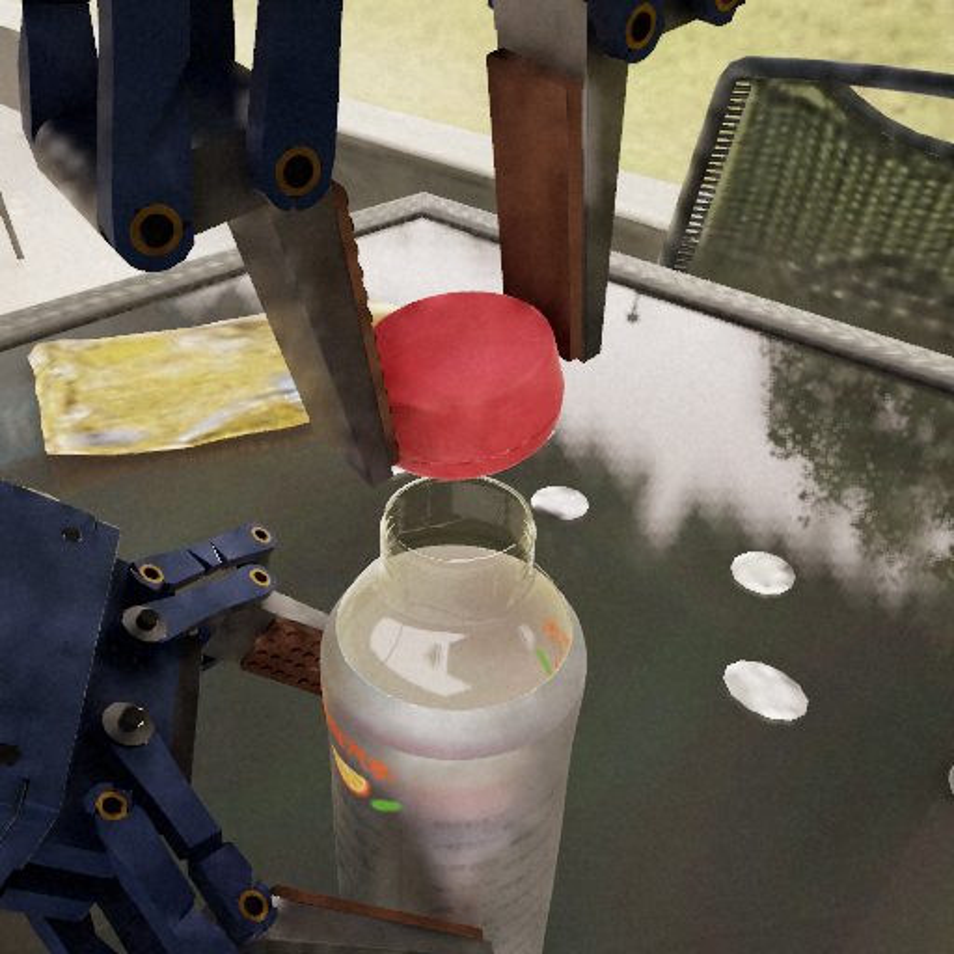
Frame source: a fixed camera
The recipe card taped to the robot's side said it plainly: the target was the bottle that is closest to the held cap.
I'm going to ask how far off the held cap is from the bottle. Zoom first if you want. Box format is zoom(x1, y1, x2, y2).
zoom(290, 260, 660, 630)
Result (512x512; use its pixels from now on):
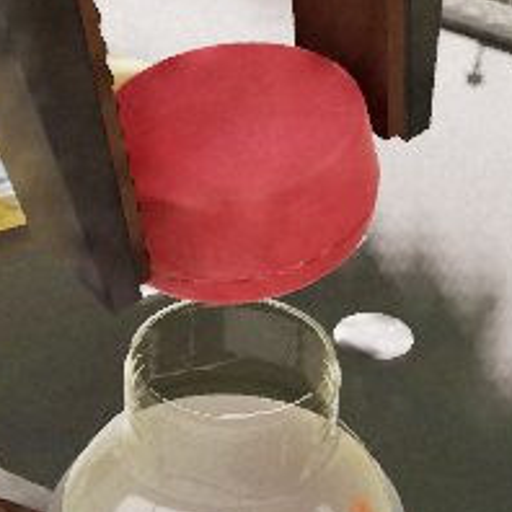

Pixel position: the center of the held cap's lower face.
(242, 217)

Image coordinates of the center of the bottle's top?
(233, 351)

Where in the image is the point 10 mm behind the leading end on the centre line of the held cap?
(233, 161)

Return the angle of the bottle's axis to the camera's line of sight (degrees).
53

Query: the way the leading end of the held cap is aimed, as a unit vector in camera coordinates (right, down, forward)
[0.12, 0.72, 0.68]

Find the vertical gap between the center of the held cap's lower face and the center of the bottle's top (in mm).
18

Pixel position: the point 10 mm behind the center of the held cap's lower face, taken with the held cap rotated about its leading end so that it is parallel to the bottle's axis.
(245, 154)

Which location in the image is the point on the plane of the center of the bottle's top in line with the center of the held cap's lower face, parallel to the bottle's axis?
(238, 322)

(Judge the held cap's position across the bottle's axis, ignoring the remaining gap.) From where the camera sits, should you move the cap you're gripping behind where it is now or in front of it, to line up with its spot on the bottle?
In front

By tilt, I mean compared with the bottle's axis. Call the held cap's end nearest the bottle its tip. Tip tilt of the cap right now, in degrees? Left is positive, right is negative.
-9°

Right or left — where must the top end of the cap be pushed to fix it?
It must be pushed to the right.

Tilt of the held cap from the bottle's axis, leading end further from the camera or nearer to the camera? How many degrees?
9 degrees further
